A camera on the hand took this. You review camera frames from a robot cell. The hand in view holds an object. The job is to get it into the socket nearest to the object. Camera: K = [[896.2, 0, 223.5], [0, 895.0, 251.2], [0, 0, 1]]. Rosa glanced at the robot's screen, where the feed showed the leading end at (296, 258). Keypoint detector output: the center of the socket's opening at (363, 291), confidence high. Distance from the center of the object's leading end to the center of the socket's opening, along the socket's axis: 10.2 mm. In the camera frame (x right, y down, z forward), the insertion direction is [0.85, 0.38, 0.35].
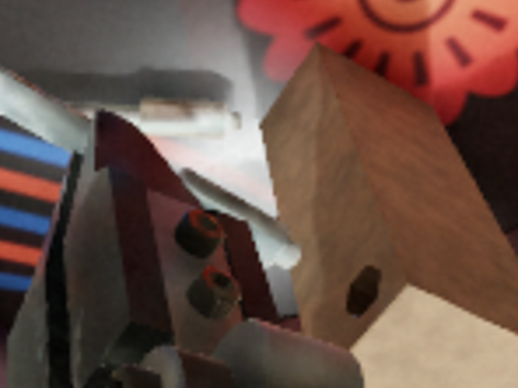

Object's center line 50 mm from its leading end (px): (18, 101)
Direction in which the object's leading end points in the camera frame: [0.85, 0.47, 0.22]
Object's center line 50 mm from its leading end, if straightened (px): (7, 125)
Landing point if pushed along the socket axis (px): (347, 281)
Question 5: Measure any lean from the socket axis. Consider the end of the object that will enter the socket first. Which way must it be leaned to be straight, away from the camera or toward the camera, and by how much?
Away from the camera, 7.9°
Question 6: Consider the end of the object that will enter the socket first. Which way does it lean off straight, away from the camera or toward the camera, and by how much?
Toward the camera, 7.9°
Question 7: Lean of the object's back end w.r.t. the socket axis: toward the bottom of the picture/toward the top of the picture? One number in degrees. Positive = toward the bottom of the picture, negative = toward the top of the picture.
-4.5
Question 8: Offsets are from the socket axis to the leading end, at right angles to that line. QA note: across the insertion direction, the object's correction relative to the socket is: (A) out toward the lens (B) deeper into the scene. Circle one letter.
A
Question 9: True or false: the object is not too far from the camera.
False
